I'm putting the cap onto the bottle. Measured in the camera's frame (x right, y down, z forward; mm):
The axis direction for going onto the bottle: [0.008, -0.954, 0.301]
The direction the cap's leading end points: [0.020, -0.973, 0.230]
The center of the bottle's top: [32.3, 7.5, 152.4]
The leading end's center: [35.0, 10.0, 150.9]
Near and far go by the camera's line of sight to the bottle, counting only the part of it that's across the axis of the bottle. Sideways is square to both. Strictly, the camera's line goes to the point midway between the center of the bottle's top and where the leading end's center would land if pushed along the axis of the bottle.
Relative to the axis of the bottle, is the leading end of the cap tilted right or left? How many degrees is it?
2 degrees right
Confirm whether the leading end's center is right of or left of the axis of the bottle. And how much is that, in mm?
3 mm right
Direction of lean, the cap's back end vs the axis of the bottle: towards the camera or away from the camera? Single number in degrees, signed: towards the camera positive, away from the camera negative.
-4
